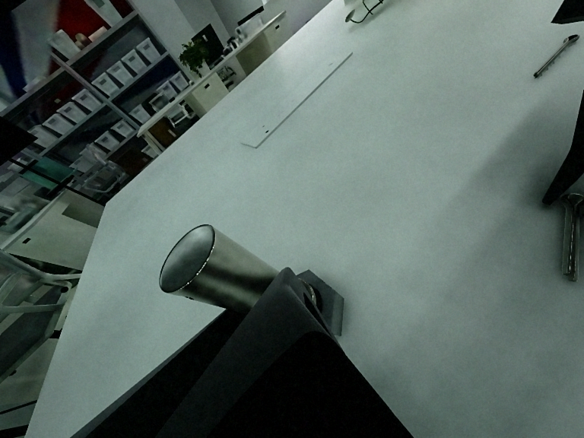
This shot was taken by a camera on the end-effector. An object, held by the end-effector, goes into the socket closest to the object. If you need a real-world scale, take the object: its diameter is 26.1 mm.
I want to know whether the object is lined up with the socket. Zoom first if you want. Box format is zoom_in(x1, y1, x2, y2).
zoom_in(150, 160, 410, 420)
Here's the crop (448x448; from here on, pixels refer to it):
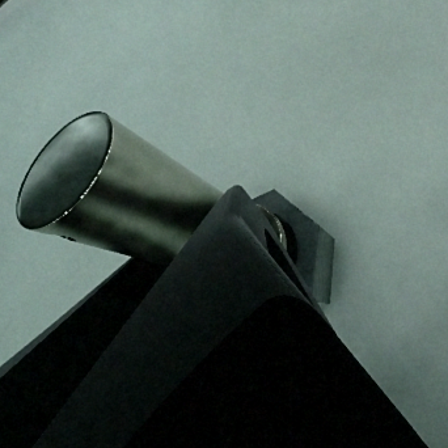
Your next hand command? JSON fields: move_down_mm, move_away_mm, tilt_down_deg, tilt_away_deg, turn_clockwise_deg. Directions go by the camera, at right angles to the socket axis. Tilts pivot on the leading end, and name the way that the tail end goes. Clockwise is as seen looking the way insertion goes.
{"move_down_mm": -1.6, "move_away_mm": 4.8, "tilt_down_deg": 1, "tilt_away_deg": -1, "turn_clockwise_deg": 0}
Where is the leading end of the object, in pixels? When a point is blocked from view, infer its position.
(247, 248)
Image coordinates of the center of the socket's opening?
(262, 249)
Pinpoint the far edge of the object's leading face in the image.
(214, 234)
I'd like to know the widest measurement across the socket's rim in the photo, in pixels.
81
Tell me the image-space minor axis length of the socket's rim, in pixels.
67
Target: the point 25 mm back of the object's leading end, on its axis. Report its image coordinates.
(201, 227)
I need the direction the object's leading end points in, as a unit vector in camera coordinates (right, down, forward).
[0.45, 0.55, 0.70]
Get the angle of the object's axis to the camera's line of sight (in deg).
28.9
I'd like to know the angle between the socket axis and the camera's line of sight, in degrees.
25.3
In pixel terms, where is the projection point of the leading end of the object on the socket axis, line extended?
(236, 238)
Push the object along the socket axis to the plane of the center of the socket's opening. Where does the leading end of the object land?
(272, 258)
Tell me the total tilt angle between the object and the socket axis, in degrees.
1.7
